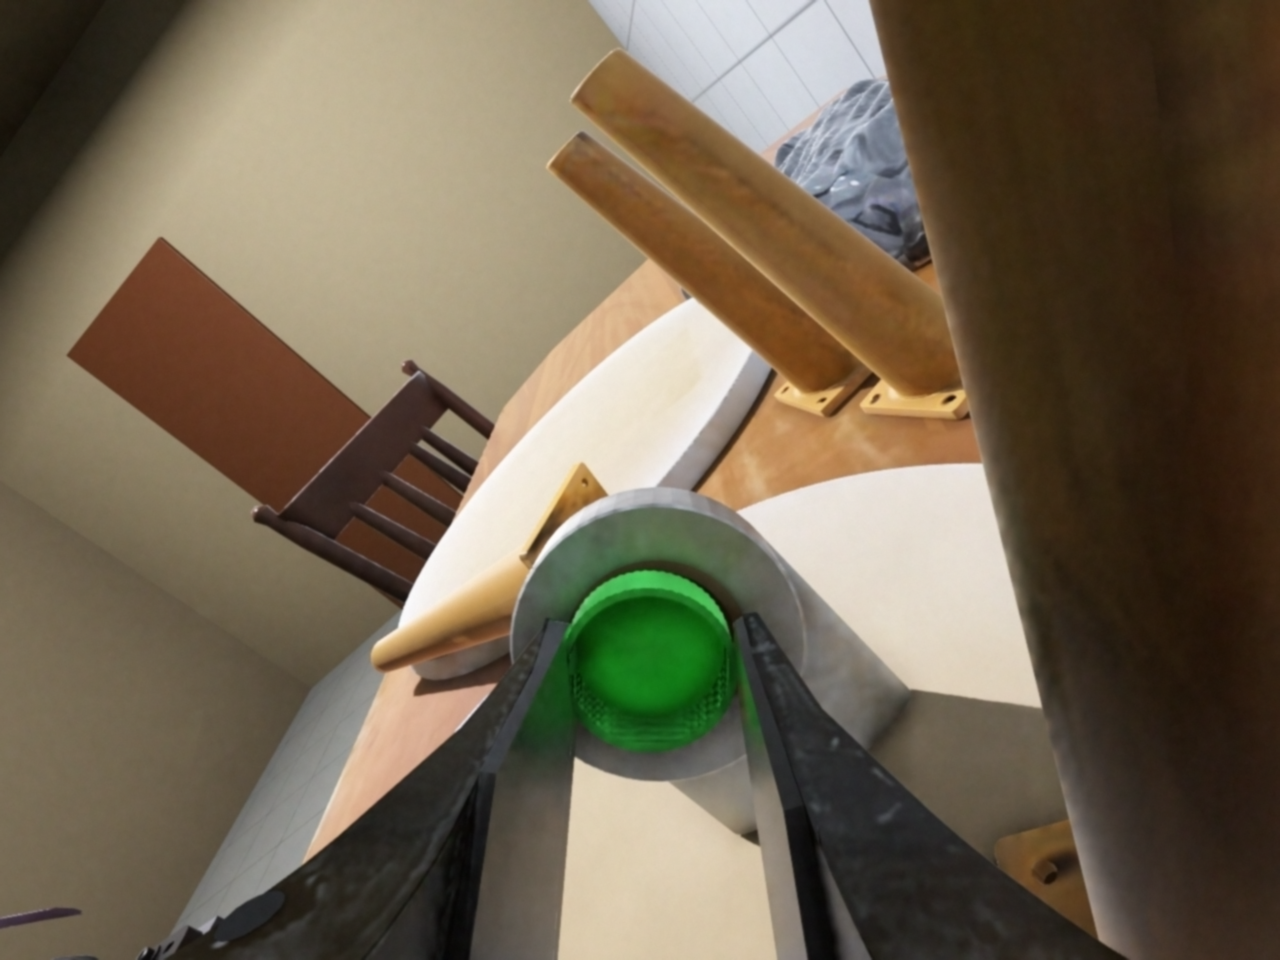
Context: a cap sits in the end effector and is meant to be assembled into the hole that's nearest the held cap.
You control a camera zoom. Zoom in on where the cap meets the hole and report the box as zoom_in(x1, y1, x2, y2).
zoom_in(480, 480, 760, 760)
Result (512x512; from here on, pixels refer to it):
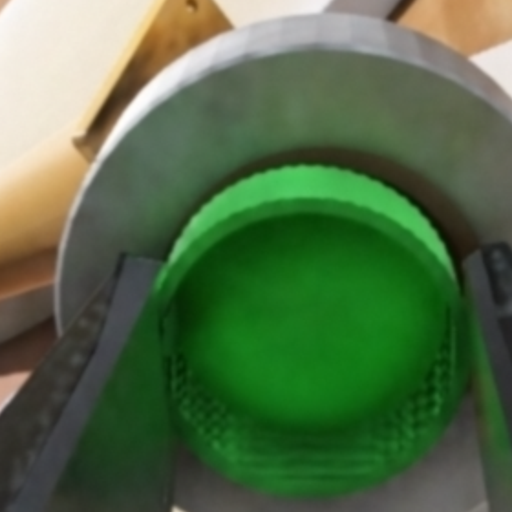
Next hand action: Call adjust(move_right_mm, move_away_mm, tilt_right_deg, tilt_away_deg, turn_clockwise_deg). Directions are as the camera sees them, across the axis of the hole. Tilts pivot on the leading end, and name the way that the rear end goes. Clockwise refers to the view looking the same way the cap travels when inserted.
adjust(1.6, 2.5, 0, -1, 0)
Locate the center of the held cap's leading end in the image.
[309, 300]
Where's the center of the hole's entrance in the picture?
[324, 309]
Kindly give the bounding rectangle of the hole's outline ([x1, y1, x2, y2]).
[177, 168, 471, 444]
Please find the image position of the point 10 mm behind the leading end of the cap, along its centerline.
[308, 343]
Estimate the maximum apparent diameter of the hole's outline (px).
294 px
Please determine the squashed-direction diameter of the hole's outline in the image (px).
275 px
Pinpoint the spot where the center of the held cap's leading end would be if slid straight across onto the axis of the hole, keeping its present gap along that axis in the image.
[324, 322]
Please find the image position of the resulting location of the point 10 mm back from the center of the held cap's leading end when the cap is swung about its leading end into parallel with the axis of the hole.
[308, 341]
